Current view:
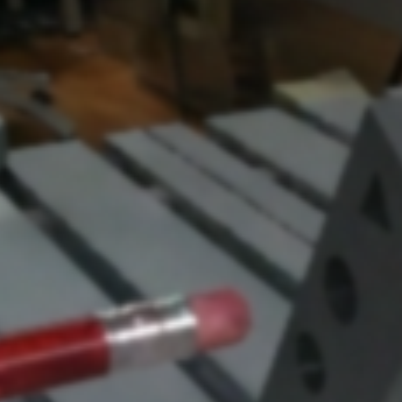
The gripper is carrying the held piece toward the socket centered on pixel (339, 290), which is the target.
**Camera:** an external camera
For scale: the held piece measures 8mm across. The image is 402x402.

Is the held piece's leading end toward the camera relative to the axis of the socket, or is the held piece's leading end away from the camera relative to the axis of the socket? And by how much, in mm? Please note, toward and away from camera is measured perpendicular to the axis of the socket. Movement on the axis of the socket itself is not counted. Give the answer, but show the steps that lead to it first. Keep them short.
Leading end at (239,313), socket at (339,290)
Gap along the axis ≈ 10.8 mm
Pushed straight in, it lands at (315,297)
Its miss has a component of 25.0 px away from the camera
Scale that way ≈ 3.37 px/mm
Offset = 25.0 / 3.37 = 7.4 mm
Final answer: away, 7.4 mm

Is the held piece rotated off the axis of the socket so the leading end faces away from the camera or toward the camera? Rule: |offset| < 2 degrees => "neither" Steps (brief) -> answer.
Leading end at (239,313)
20 mm back along its center line: (92,347)
If it were straight, that would be at (85,345)
The difference has a component of 4.7 px toward the camera
At about 2.0 px/mm, that's 4.7 / 2.0 = 2.4 mm
Its tail end leans asin(2.4 / 20) = 7° that way, so its leading end points away from the camera
Final answer: away

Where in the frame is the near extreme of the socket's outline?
(355,287)

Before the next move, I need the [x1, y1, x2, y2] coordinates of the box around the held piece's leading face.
[225, 285, 254, 341]

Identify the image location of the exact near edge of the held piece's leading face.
(252,311)

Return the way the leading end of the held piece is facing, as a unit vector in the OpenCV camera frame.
[0.84, -0.21, 0.50]

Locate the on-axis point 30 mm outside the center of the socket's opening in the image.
(107,339)
